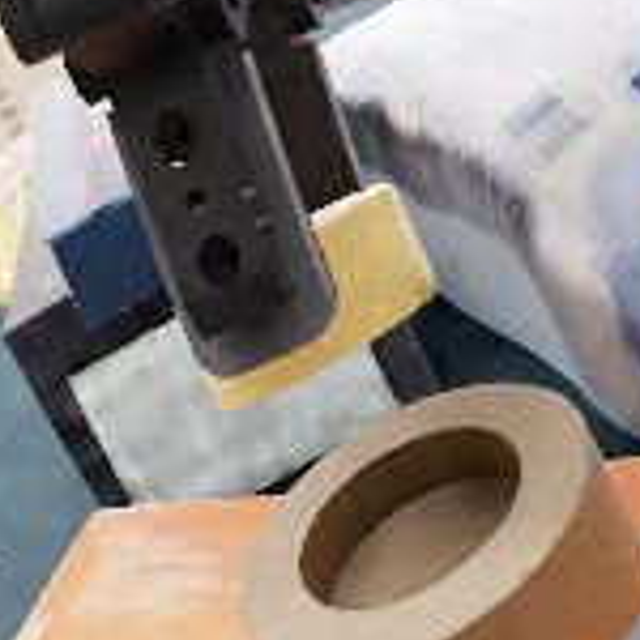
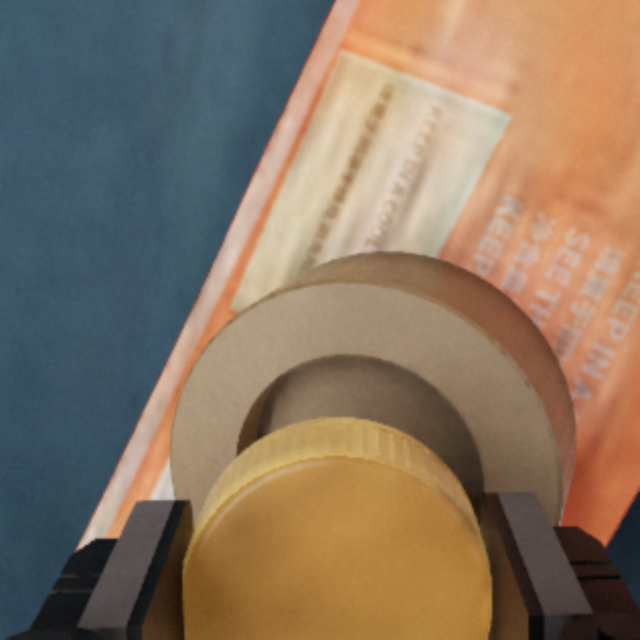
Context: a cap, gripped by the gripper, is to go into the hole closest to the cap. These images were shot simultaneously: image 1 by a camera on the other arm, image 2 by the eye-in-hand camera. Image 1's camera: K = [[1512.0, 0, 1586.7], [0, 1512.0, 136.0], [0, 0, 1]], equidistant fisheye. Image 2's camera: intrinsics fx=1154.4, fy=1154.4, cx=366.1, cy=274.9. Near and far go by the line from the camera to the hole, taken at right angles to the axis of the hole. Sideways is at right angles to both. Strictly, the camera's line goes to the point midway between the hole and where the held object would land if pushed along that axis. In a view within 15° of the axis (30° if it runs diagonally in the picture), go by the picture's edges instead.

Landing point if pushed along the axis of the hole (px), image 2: [386, 483]
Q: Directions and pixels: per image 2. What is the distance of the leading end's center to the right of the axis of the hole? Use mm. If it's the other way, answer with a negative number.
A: 5.0
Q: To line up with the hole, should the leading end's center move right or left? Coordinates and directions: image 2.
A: Left
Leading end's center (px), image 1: [328, 345]
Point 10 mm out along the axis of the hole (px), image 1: [378, 462]
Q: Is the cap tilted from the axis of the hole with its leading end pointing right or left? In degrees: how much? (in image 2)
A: Left, 16 deg
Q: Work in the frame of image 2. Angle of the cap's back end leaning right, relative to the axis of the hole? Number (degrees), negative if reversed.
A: 16
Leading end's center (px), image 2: [337, 555]
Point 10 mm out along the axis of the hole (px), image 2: [339, 502]
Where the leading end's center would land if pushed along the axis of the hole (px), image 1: [408, 494]
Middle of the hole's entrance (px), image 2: [356, 479]
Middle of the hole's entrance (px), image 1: [407, 513]
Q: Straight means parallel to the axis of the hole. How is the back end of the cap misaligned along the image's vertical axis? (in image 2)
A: Tilted up
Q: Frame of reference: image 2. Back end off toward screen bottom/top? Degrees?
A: Toward screen top, 4°
